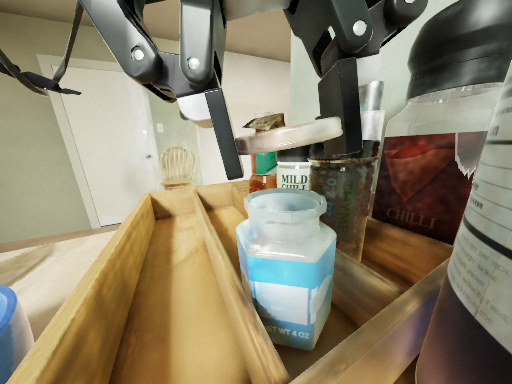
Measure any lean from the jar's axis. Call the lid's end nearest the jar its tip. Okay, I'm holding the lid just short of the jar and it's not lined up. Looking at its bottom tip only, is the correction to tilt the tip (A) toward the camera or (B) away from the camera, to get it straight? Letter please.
A

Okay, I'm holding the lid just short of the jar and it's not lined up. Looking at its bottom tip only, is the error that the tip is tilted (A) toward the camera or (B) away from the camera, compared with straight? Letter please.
B

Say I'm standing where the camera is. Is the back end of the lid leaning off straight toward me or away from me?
Toward

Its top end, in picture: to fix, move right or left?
right
